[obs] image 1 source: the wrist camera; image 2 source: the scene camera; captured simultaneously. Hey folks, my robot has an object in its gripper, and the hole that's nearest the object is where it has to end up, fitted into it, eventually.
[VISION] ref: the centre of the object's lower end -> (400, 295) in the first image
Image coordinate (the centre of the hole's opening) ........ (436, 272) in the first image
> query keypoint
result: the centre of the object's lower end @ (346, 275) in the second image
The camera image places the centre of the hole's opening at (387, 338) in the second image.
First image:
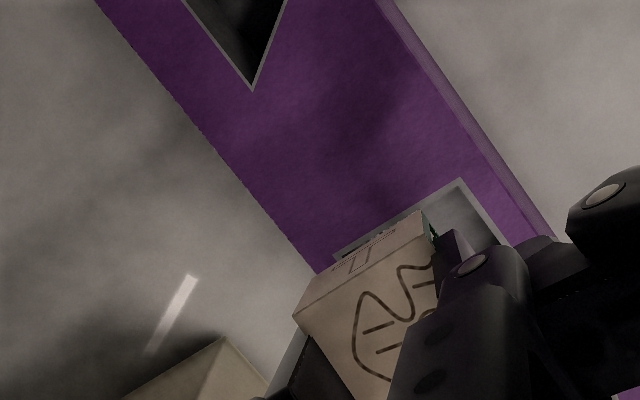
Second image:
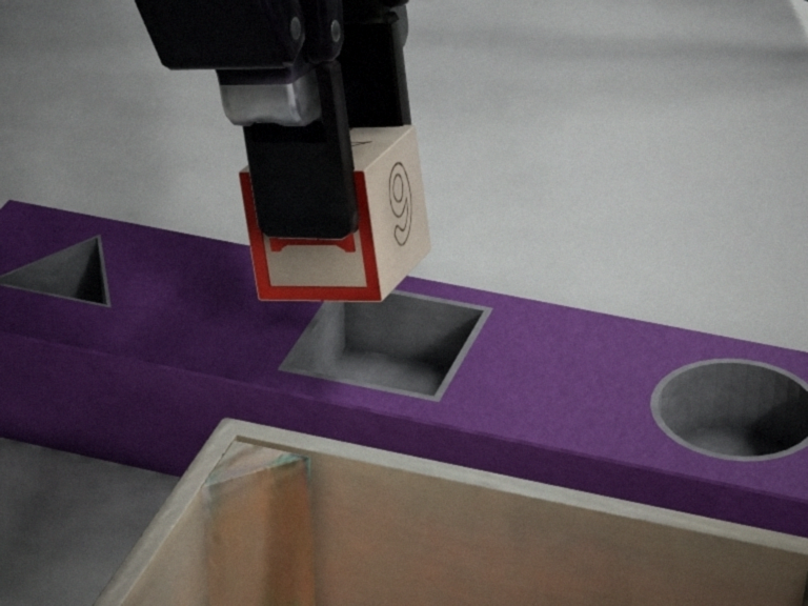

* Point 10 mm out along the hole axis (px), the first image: (436, 292)
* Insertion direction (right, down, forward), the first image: [0.15, -0.39, 0.91]
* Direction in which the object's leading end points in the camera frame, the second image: [0.13, 0.92, 0.36]
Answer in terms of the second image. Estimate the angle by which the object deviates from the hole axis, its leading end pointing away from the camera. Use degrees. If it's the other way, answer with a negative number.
-12
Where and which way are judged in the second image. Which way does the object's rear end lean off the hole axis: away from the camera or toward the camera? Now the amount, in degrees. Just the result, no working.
12 deg away
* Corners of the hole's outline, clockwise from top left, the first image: (341, 256), (458, 184), (534, 289), (416, 350)
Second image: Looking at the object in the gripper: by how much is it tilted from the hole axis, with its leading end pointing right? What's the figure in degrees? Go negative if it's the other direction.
7
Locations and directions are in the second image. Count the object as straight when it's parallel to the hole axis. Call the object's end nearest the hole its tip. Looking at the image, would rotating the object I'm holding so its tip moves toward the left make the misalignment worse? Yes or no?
No
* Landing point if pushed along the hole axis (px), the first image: (403, 258)
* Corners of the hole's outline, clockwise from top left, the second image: (344, 283), (483, 310), (433, 396), (287, 366)
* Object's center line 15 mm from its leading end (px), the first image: (399, 315)
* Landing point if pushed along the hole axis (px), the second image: (347, 342)
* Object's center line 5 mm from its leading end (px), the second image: (343, 253)
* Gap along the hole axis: 18.0 mm
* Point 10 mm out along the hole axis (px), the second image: (387, 301)
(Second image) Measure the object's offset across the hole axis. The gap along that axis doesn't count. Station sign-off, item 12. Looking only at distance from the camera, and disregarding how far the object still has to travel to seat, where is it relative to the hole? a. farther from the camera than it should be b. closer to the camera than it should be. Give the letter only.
b
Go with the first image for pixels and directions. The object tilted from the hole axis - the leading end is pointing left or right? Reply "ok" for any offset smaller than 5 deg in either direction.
ok
